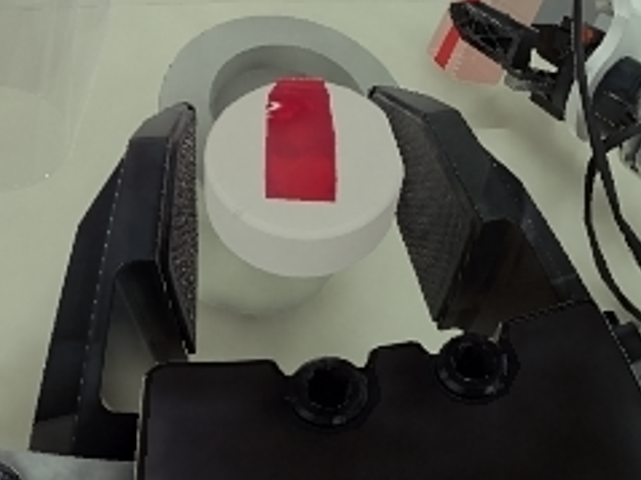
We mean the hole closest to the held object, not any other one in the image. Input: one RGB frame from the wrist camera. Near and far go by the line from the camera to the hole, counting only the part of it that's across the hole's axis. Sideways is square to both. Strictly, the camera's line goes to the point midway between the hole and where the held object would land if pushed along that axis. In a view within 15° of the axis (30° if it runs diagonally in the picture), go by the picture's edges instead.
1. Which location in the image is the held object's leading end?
(302, 189)
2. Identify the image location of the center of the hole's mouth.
(291, 102)
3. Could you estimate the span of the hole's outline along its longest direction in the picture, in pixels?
162
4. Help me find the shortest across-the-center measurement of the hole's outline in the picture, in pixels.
126
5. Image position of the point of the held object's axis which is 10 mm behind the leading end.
(304, 161)
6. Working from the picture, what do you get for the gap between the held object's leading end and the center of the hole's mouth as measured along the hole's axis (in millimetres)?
7
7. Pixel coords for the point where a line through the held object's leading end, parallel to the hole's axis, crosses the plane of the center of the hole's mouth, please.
(295, 203)
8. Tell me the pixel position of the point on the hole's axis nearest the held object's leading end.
(296, 86)
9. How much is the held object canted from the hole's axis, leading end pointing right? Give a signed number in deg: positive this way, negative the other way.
11
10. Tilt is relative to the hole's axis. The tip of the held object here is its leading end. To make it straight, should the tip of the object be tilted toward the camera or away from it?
The tip should be tilted 2° away from the camera.
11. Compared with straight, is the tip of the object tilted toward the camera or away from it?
The tip is tilted 2° toward the camera.
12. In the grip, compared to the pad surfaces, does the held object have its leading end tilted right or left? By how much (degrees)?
0°
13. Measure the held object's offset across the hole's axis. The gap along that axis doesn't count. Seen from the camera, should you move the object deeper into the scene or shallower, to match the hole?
Deeper
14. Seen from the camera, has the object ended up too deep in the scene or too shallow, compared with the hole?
Too shallow
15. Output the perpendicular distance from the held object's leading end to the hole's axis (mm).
28
